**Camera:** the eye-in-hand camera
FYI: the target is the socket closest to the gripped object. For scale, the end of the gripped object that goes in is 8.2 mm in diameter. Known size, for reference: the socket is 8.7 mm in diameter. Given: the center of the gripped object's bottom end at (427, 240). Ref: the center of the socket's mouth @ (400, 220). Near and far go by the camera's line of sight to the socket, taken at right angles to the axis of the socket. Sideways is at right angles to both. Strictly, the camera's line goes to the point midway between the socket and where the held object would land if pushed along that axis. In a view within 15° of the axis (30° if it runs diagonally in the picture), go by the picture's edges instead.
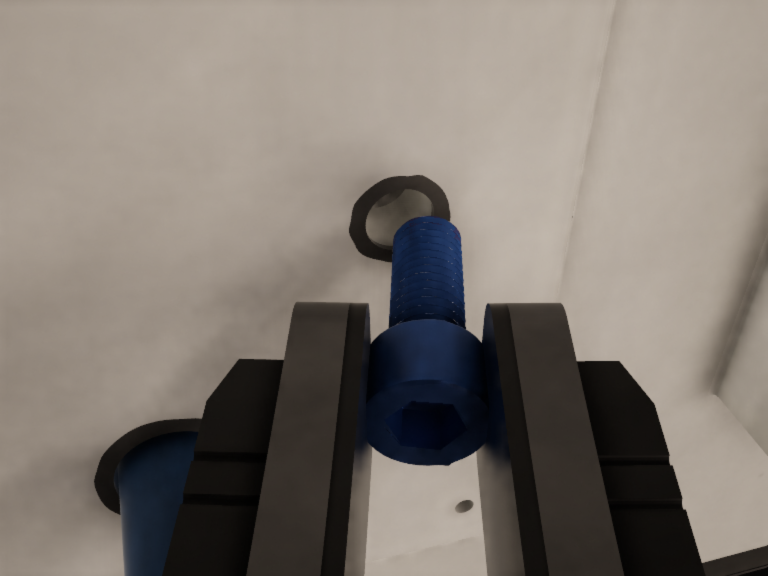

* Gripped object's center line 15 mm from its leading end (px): (426, 326)
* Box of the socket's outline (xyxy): [365, 189, 434, 249]
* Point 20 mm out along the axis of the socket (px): (456, 322)
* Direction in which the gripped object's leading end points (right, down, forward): [0.04, -0.65, 0.76]
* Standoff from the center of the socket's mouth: 4.3 mm
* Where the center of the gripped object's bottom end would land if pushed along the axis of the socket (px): (415, 221)
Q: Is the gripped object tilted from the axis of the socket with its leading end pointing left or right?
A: Right
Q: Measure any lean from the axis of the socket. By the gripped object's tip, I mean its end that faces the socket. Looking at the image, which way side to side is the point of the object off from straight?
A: Right
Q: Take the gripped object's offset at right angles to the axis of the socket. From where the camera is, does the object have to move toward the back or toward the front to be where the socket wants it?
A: front
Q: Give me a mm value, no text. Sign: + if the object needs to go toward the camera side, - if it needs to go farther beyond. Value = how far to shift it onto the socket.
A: 1.3
